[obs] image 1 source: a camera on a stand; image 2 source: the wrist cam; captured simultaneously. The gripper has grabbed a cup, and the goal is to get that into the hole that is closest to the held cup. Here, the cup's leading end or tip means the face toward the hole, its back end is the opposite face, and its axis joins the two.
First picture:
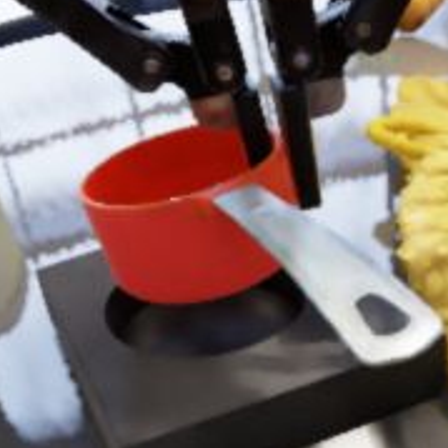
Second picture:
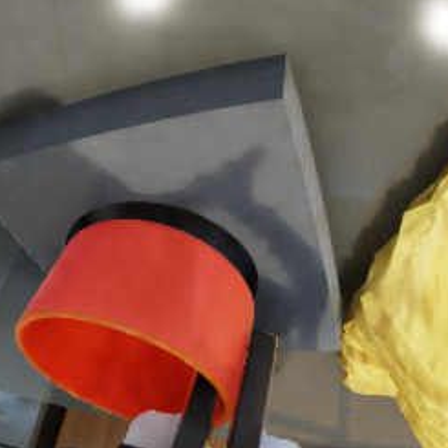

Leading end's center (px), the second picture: (158,286)
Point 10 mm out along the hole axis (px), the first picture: (199,267)
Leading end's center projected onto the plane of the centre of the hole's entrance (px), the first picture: (211,282)
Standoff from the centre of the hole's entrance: 10 mm
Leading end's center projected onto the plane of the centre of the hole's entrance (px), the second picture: (166,260)
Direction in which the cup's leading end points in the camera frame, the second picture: [0.31, -0.79, 0.52]
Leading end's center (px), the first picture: (207,255)
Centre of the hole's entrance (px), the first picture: (204,295)
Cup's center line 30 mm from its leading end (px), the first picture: (180,167)

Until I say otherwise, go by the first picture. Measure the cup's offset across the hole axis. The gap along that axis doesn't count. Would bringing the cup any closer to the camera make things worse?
No

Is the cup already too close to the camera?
No
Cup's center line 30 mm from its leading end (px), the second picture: (122,373)
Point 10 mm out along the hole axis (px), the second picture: (151,298)
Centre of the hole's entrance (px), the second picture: (158,272)

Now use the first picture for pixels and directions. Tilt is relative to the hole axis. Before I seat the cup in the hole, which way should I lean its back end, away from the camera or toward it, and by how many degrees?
Toward the camera, by 1.5 degrees.

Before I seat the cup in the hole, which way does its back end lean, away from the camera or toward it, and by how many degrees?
Away from the camera, by 1.5 degrees.

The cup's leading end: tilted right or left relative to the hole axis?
Right

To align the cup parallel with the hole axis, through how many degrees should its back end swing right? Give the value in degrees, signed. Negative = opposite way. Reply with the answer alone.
5.7
